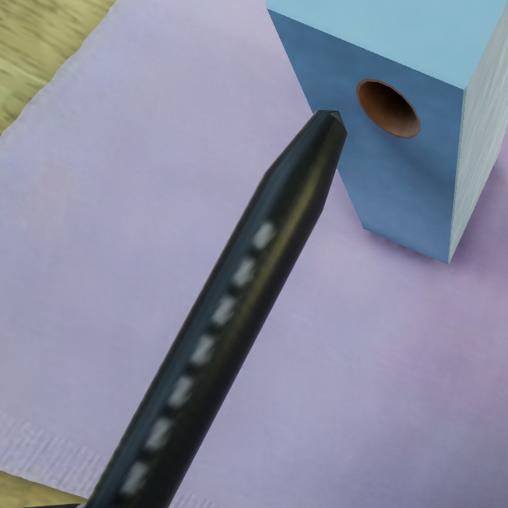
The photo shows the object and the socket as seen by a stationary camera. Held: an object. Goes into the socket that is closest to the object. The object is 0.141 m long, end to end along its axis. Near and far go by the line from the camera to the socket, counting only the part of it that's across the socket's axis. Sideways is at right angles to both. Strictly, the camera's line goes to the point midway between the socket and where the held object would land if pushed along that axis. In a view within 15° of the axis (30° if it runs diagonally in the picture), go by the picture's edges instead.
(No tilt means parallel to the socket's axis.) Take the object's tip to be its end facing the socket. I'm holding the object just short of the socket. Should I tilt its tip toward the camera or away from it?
Away from the camera.

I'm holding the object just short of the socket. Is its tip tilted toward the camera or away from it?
Toward the camera.
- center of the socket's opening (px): (388, 111)
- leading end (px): (338, 110)
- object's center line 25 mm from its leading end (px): (273, 232)
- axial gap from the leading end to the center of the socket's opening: 4 mm
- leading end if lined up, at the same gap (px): (380, 127)
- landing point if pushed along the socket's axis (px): (347, 94)
